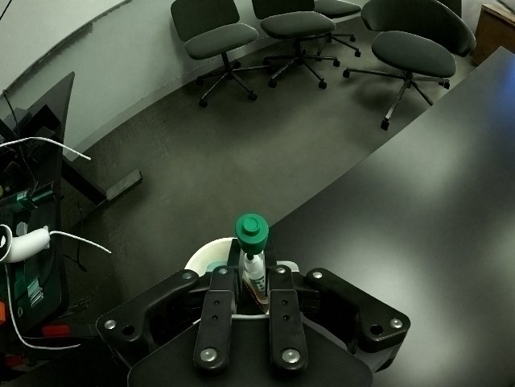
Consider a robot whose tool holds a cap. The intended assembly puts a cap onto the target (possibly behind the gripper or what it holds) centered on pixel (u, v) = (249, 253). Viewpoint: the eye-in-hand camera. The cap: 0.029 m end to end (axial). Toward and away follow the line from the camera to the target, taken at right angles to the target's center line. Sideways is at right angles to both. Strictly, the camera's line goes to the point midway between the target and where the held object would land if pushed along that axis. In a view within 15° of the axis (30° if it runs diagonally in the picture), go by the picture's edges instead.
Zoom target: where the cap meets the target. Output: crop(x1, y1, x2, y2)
crop(210, 200, 310, 300)
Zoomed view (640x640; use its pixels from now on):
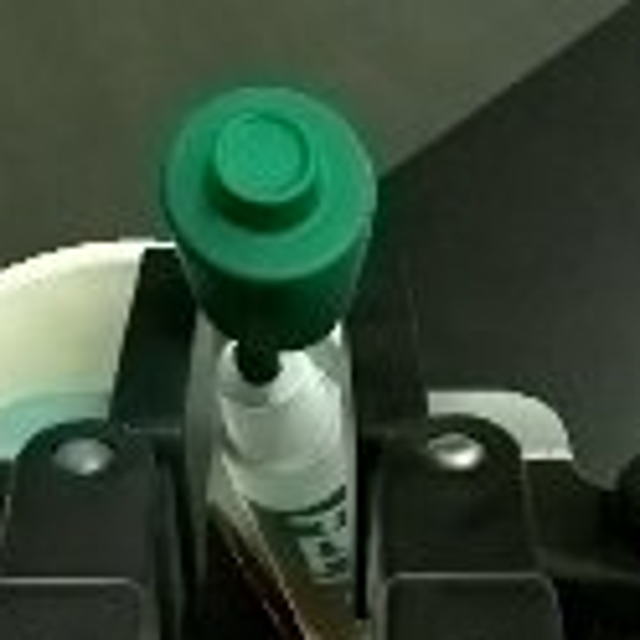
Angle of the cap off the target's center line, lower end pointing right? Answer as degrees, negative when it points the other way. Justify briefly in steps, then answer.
Lower end at (272, 277)
20 mm back along its center line: (266, 190)
If it were straight, that would be at (227, 195)
The difference has a component of 35.8 px right
At about 11.42 px/mm, that's 35.8 / 11.42 = 3.1 mm
Its back end leans asin(3.1 / 20) = 9° that way, so its lower end points left
Answer: -9
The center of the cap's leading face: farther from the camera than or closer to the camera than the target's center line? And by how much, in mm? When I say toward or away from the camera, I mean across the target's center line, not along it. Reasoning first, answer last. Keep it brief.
Lower end at (272, 277), target at (250, 342)
Gap along the axis ≈ 27.3 mm
Pushed straight on, it lands at (319, 362)
Its miss has a component of 52.5 px closer to the camera
Scale that way ≈ 8.04 px/mm
Offset = 52.5 / 8.04 = 6.5 mm
Answer: 6.5 mm closer
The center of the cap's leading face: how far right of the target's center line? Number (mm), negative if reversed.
+5.6
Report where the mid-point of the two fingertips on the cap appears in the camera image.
(277, 330)
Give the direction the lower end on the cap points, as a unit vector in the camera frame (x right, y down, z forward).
[0.01, 0.56, 0.83]
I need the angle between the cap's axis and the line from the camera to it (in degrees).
22
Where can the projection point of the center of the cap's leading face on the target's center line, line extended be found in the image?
(193, 255)
